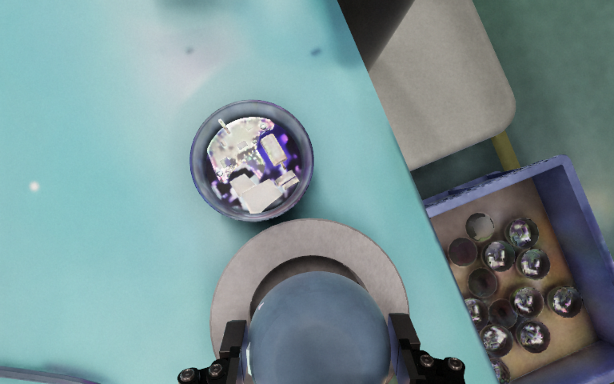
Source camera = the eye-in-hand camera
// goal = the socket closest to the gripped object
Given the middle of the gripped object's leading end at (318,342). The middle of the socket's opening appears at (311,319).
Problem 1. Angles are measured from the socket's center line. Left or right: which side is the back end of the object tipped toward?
Left

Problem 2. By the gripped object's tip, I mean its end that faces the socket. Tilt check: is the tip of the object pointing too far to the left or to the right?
right

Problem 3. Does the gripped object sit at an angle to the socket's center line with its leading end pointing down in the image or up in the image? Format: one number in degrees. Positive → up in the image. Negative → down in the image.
1

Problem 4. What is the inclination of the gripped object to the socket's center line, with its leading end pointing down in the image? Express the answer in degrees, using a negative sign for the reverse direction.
-1

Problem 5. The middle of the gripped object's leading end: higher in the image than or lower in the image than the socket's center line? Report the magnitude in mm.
Lower, 3.9 mm
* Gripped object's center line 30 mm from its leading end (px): (321,366)
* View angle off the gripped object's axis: 17 degrees
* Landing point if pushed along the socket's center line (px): (312,327)
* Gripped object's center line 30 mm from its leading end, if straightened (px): (327,365)
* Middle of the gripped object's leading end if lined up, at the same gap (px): (317,333)
